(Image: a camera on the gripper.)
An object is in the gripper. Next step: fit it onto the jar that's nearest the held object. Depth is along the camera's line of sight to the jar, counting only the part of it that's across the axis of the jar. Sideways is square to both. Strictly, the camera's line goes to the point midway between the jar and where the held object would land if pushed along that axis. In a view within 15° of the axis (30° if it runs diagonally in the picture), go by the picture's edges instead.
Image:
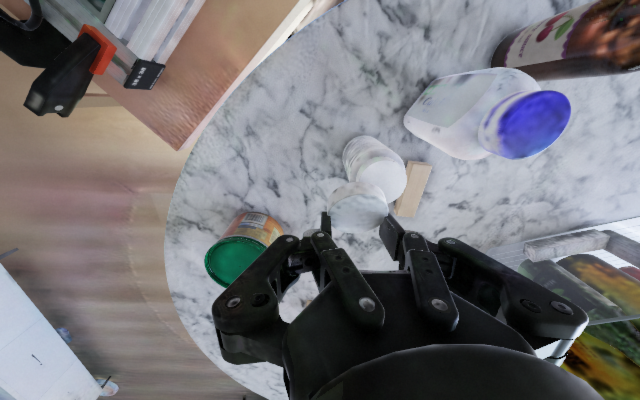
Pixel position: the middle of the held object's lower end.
(355, 203)
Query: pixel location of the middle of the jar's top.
(382, 183)
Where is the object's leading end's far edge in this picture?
(366, 219)
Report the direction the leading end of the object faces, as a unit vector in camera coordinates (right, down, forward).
[0.00, -0.70, 0.72]
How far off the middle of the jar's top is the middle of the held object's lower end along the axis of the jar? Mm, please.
14 mm
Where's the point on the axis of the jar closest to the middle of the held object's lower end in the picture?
(387, 190)
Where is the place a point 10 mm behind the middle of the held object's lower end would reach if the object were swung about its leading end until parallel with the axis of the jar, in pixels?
(357, 209)
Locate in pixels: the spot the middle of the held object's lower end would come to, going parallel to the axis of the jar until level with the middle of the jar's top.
(353, 196)
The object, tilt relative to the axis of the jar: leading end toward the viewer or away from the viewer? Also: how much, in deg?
toward, 16.2°
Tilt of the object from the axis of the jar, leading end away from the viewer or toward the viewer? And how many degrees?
toward, 16.2°
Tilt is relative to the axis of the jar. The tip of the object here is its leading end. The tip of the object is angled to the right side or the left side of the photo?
It is angled to the right side.
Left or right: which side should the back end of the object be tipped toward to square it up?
Right
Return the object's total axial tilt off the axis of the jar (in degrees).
18.2°
